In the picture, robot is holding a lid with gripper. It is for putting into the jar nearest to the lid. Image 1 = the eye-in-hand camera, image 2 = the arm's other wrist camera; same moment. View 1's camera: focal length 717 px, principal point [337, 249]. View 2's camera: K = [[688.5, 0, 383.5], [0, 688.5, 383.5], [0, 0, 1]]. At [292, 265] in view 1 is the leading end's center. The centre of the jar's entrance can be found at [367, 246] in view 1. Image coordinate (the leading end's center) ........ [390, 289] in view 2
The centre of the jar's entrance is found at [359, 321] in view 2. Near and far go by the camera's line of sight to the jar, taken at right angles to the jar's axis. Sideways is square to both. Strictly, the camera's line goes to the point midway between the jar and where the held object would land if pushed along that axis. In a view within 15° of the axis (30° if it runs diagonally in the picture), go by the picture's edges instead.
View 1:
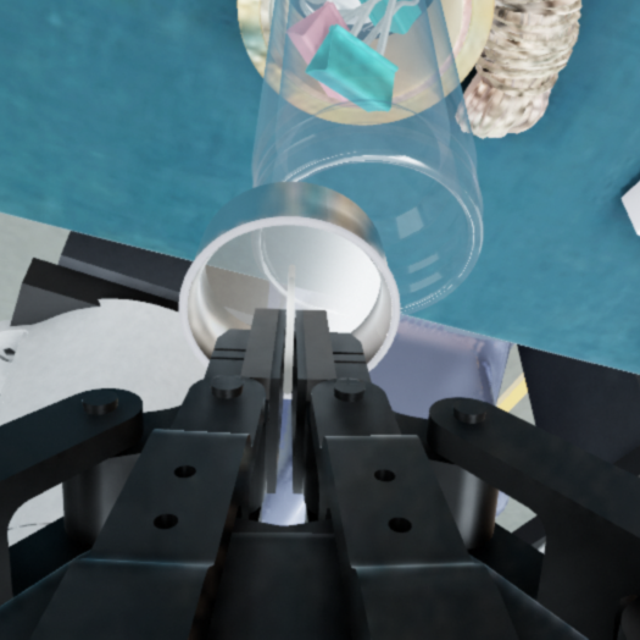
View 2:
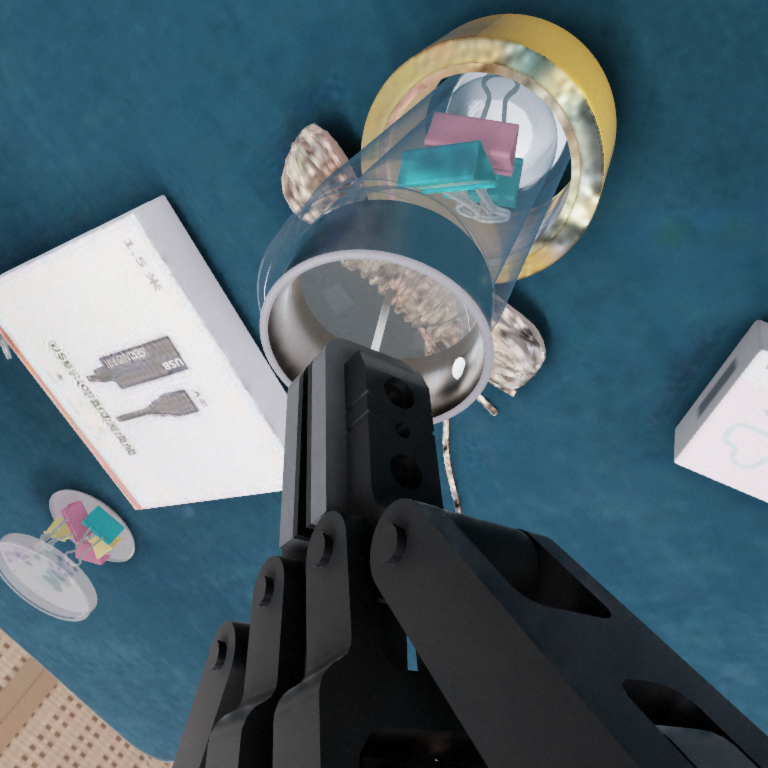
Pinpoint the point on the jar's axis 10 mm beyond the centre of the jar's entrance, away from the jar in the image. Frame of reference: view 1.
[368, 273]
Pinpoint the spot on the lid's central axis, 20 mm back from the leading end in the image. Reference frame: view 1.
[290, 311]
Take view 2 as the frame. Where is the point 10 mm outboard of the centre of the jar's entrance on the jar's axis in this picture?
[345, 341]
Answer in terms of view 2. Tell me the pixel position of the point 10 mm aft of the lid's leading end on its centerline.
[383, 316]
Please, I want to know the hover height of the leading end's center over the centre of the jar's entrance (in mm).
8.2
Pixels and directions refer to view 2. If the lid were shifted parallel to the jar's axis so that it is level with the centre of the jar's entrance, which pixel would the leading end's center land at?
[401, 274]
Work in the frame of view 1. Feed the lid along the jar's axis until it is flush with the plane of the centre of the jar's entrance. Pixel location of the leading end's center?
[293, 243]
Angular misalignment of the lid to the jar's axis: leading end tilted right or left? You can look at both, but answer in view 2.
Left
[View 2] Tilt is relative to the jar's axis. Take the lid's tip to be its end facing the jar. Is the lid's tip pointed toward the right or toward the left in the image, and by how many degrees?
Toward the left, 13.2°
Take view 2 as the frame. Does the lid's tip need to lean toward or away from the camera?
It needs to lean away from the camera.
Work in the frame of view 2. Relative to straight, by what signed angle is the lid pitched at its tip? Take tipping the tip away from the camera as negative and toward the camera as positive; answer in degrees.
+2.4°
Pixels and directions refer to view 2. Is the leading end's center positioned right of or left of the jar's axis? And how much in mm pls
1.4 mm right
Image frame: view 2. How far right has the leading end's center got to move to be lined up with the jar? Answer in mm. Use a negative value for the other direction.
-1.4
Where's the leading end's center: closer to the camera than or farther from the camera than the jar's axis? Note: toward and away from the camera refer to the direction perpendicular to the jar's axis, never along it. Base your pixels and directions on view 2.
Closer
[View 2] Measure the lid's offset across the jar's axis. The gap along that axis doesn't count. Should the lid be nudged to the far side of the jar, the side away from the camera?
Yes
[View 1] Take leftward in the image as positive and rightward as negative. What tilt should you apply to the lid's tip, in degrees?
-1.8°
